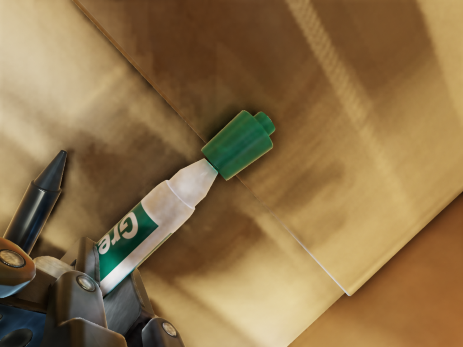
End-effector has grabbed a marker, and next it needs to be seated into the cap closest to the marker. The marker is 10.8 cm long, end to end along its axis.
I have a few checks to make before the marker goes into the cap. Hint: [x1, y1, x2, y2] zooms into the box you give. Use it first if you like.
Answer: [120, 100, 270, 250]
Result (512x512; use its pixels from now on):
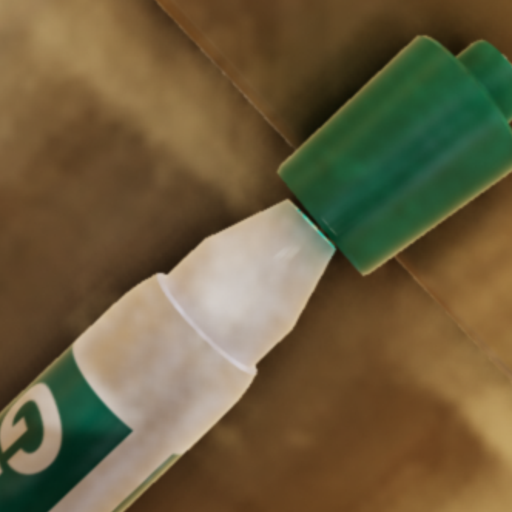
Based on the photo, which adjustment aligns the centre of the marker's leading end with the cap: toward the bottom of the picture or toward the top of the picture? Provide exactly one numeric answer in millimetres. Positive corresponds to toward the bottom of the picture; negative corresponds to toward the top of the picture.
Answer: 0.6
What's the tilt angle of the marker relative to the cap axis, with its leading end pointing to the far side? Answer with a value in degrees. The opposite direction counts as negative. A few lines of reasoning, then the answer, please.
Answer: Leading end at (311,224)
30 mm back along its center line: (123,404)
If it were straight, that would be at (110,390)
The difference has a component of 0.2 px to the far side
At about 2.64 px/mm, that's 0.2 / 2.64 = 0.1 mm
Its back end leans asin(0.1 / 30) = 0° that way
So: 0
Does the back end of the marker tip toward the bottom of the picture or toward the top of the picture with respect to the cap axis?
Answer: down
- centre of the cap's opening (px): (320,223)
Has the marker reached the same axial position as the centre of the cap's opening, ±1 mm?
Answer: yes
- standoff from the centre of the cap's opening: 0.7 mm
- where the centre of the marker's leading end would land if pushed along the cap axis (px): (316,220)
